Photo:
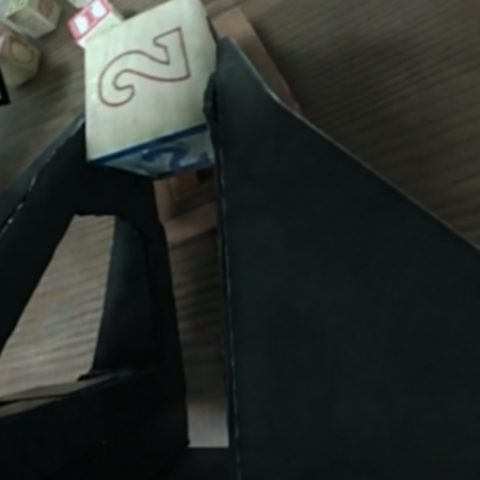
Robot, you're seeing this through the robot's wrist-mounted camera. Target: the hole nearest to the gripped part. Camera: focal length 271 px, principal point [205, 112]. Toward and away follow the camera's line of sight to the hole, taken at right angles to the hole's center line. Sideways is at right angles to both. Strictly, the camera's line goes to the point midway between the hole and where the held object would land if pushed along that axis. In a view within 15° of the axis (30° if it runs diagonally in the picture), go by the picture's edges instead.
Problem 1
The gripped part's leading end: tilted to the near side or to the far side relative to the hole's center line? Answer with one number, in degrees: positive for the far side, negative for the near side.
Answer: 8.6
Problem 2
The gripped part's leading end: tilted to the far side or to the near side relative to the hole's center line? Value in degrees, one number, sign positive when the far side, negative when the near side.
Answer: 8.6
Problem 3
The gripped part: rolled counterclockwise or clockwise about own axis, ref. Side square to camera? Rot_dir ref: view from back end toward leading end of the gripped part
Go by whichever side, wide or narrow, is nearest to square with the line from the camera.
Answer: clockwise
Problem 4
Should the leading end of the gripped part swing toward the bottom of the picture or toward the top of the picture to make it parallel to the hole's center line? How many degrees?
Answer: 0.0°
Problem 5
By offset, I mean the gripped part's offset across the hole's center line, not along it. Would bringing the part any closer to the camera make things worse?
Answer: Yes
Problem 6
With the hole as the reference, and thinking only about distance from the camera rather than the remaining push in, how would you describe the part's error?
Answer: Closer to the camera than the target
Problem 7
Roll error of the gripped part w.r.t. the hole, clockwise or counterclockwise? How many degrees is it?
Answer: clockwise, 8.0°
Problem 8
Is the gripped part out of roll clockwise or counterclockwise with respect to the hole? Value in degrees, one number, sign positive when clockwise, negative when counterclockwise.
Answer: 8.0
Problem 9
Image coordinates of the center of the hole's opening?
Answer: [207, 130]
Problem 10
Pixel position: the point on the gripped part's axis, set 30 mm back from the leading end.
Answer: [140, 71]
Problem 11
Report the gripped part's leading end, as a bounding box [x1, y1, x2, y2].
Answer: [147, 61, 255, 182]
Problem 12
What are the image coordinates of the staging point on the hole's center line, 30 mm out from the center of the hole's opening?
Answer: [160, 88]
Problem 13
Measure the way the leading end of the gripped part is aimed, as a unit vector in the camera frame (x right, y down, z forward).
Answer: [0.33, 0.34, 0.88]
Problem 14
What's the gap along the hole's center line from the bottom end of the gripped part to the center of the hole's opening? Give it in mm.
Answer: 15 mm
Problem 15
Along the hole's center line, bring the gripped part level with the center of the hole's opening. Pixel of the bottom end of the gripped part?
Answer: [215, 137]
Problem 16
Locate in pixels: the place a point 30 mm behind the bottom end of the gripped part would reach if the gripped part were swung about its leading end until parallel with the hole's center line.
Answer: [129, 61]
